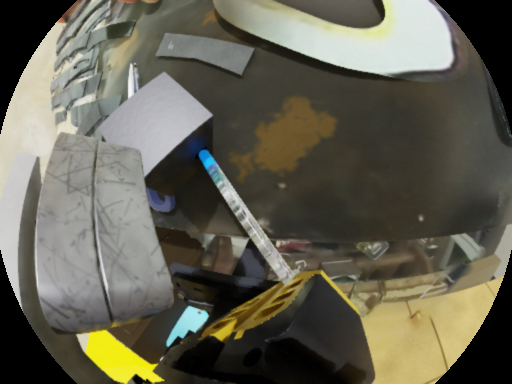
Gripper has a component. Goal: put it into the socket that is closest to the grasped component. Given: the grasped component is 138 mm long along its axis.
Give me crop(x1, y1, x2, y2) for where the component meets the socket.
crop(160, 110, 260, 210)
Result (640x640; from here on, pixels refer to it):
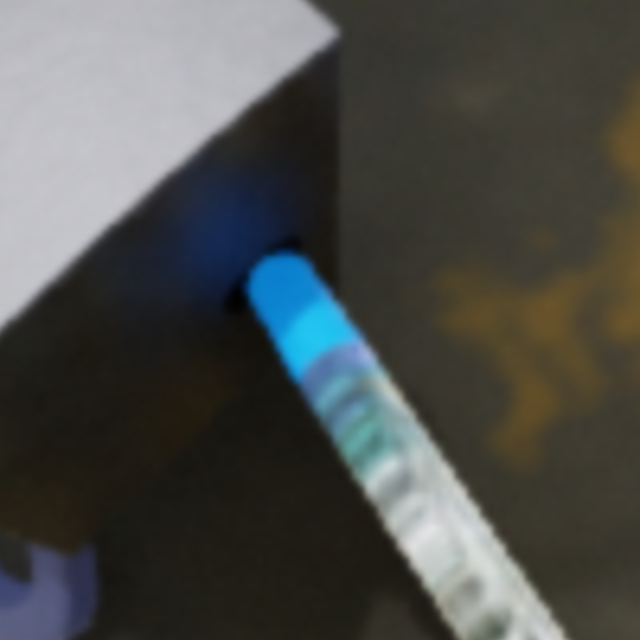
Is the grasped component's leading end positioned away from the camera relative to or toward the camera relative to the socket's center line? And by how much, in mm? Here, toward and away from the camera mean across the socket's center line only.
Unclear from this view: somewhere between 11.0 mm toward and 1.0 mm away. A closer look or another angle would help.
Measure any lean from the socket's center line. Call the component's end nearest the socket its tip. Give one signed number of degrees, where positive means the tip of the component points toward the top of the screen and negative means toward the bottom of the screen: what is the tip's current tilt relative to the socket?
10
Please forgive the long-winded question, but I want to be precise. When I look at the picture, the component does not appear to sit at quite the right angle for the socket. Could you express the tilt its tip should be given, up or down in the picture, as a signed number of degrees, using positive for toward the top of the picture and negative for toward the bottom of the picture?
-10°
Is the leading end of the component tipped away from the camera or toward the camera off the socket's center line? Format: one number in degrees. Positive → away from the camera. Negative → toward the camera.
19
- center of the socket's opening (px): (263, 275)
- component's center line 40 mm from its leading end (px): (458, 556)
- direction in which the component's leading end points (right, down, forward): [-0.57, -0.78, 0.25]
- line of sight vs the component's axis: 55°
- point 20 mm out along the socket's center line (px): (381, 393)
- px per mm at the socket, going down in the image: 8.6
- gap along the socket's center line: 2.2 mm
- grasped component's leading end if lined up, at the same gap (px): (276, 287)
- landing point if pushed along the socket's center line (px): (258, 256)
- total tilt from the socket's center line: 22°
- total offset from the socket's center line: 7.0 mm
